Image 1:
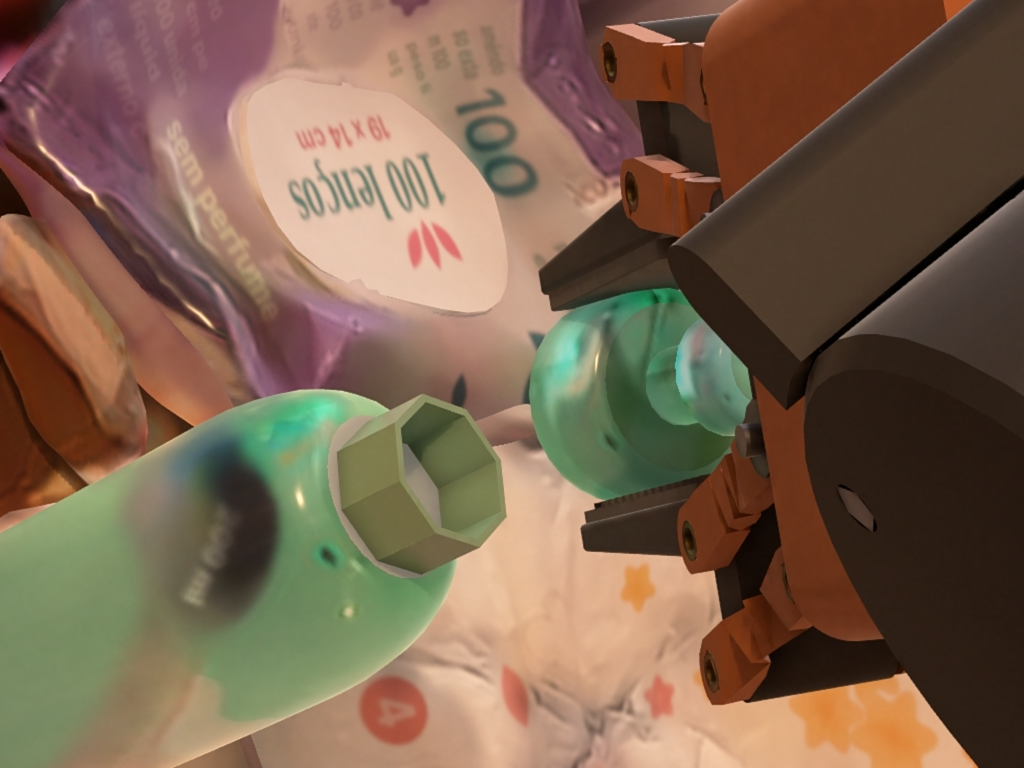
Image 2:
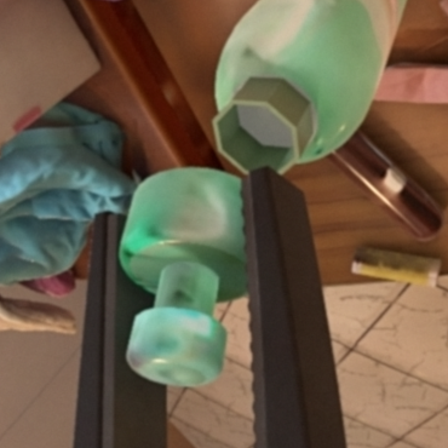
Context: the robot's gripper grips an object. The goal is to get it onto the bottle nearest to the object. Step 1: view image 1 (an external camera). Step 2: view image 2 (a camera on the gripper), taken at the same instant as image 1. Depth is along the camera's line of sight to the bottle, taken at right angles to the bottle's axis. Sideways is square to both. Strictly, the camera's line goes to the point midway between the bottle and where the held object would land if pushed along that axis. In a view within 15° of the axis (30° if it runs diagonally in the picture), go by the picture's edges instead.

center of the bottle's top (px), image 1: [451, 469]
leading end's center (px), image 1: [612, 402]
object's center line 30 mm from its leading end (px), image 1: [720, 375]
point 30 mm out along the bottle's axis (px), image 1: [580, 407]
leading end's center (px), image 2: [201, 211]
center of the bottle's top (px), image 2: [255, 139]
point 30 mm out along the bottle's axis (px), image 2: [210, 204]
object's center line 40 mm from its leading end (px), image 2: [173, 365]
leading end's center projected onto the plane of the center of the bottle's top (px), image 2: [256, 133]
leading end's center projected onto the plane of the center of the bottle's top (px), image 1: [460, 476]
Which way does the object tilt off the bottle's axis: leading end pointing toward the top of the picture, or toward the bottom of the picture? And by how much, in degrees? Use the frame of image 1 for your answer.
up, 7 deg
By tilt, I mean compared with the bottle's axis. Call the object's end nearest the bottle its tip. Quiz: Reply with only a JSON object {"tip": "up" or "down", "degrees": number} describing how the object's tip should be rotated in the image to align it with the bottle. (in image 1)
{"tip": "down", "degrees": 7}
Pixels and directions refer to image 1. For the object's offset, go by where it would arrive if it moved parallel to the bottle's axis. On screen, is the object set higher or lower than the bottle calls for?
lower
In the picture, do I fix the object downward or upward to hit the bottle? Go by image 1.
Fix it upward in the picture.
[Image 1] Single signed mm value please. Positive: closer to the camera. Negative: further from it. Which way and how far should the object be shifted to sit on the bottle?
1
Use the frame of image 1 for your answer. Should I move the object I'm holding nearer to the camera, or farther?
I should move it nearer.
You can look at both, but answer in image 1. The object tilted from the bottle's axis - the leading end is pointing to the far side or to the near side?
far side
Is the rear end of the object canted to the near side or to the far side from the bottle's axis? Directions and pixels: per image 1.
near side
